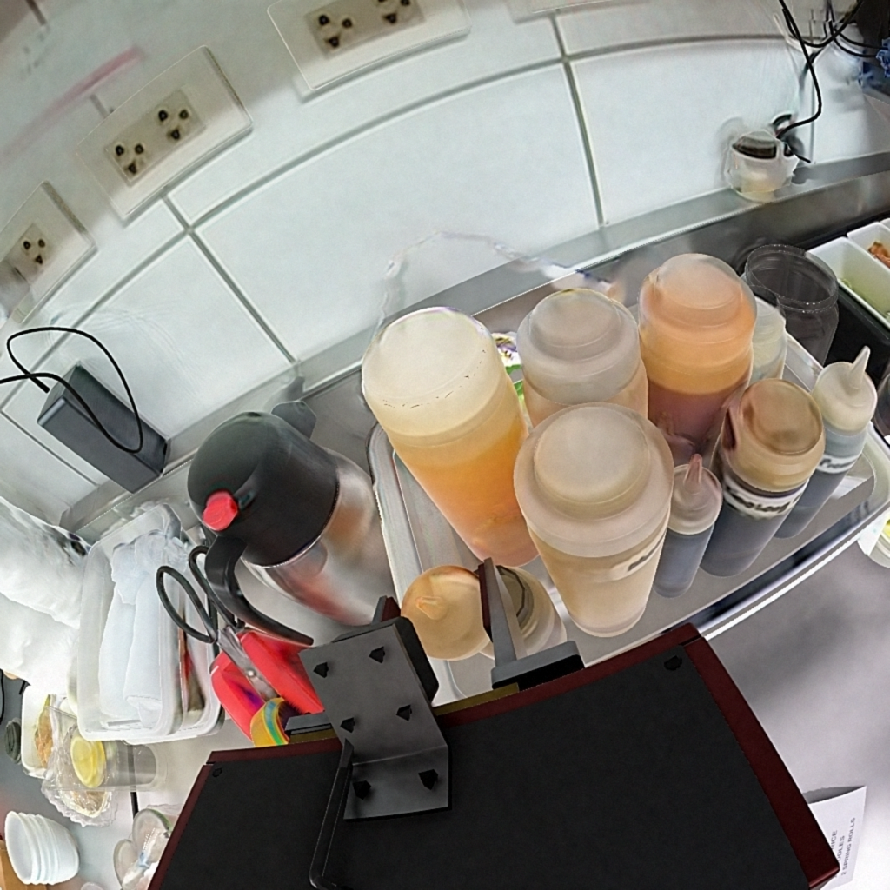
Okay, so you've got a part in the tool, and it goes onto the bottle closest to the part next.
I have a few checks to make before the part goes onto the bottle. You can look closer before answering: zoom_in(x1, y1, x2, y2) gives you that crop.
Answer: zoom_in(320, 510, 550, 740)
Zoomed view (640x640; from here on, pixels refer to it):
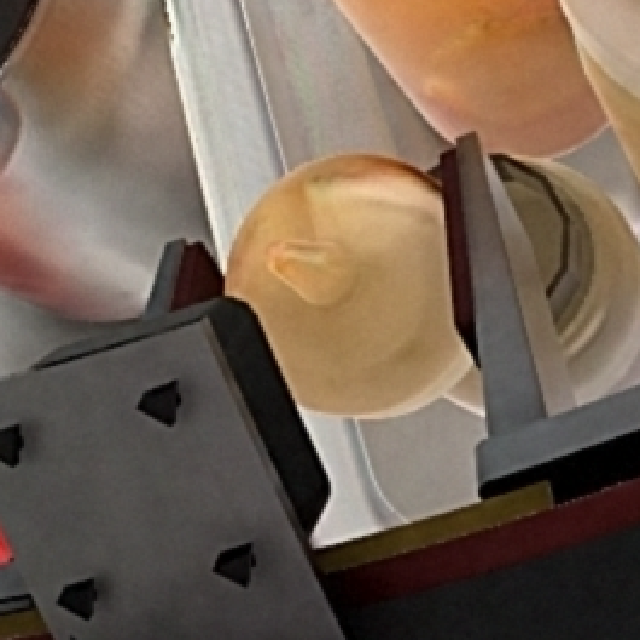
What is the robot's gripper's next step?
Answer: Tilt the part's rear end 6° toward the top of the picture, pivoting on its leading end. Move the part 11 mm to the right and 13 mm toward the top of the picture. Then push it straight on.
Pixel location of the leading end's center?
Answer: [373, 292]
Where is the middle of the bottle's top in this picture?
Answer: [472, 245]
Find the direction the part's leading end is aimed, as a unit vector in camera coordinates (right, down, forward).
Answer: [0.34, 0.46, 0.82]
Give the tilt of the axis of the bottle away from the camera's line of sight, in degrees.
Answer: 21°
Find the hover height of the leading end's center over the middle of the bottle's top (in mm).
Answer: 24 mm
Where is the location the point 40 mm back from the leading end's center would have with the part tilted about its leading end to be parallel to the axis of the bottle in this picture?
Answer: [279, 226]
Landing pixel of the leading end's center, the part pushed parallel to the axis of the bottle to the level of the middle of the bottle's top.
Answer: [416, 321]
